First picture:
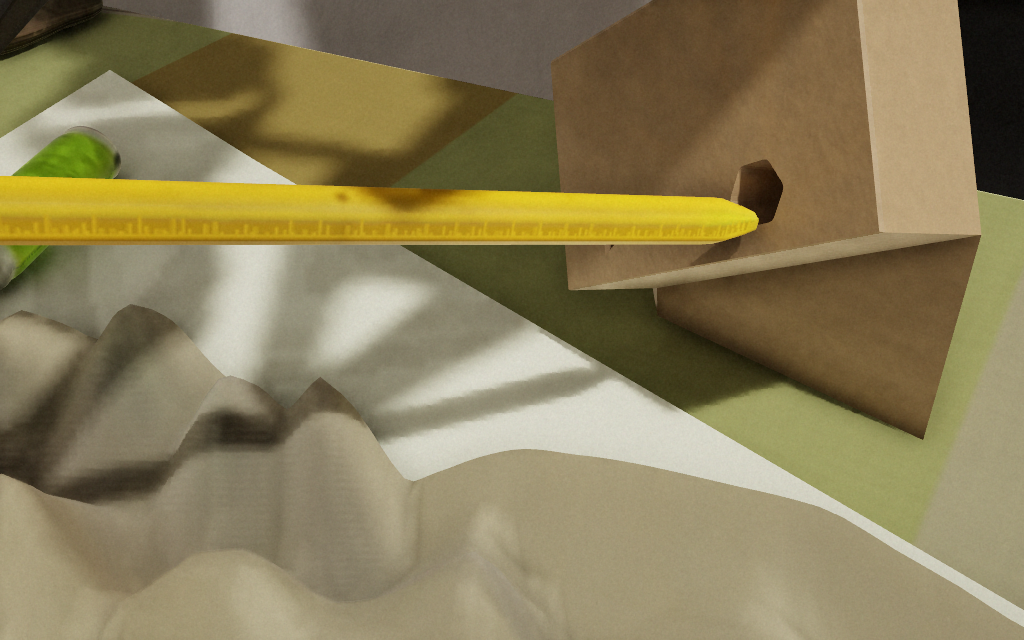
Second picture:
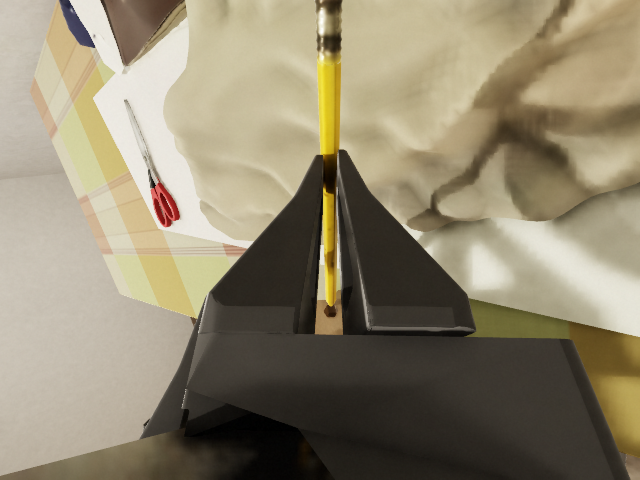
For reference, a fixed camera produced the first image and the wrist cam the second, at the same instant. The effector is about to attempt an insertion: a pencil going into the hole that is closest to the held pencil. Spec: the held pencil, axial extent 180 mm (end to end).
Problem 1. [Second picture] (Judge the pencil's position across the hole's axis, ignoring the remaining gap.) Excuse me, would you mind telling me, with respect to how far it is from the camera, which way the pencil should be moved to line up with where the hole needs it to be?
Nearer the camera

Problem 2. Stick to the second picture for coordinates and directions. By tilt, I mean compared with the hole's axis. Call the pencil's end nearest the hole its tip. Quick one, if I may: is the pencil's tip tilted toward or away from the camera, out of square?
Away

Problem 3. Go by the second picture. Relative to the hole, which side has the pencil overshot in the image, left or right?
Right

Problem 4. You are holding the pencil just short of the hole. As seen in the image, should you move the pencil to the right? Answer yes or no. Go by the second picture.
No

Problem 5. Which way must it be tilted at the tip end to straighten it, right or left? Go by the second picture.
right

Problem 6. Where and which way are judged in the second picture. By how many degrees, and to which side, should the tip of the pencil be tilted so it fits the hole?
6° to the right
